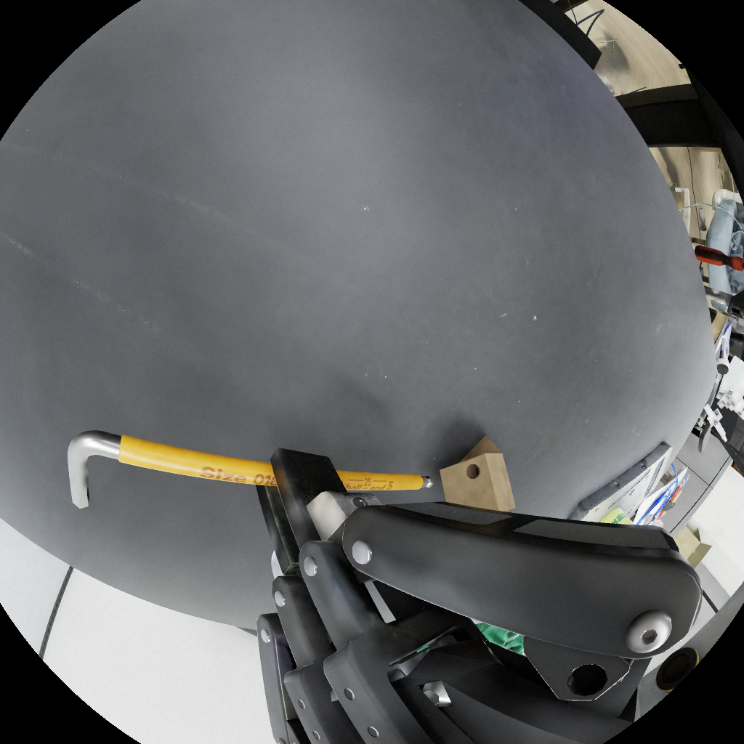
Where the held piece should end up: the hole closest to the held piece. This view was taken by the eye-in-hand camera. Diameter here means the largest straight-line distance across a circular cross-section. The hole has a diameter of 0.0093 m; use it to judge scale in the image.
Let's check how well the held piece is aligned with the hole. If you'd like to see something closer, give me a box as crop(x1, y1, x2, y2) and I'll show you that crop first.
crop(380, 420, 510, 550)
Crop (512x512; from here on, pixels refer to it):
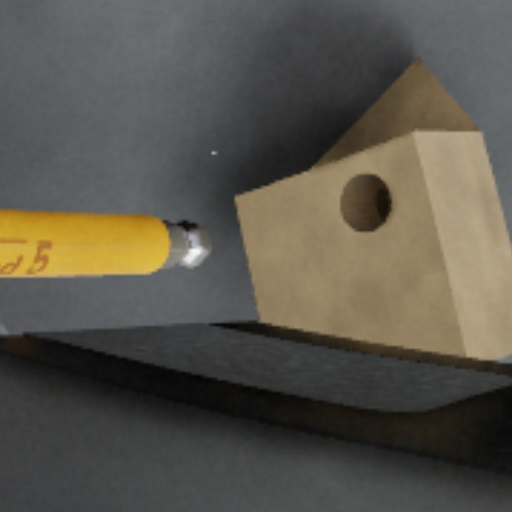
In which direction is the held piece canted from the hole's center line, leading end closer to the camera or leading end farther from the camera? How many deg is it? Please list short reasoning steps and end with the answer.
If it were straight, the held piece would be seen about 39° from end-on
It's seen about 34° from end-on
Its tail end leans 39 - 34 = 5° closer to the camera, so its leading end points farther from the camera
=> 5° farther
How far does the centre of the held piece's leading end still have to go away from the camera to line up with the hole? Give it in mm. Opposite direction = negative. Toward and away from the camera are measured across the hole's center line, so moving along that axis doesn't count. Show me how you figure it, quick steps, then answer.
Leading end at [196, 243], hole at [365, 202]
Gap along the axis ≈ 31.1 mm
Pushed straight in, it lands at [319, 234]
Its miss has a component of 47.7 px farther from the camera
Scale that way ≈ 5.45 px/mm
Offset = 47.7 / 5.45 = 8.8 mm
=> -8.8
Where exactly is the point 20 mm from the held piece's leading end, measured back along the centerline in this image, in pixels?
[106, 244]
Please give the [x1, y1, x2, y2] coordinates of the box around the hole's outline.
[340, 173, 391, 232]
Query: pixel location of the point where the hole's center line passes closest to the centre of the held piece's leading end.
[247, 208]
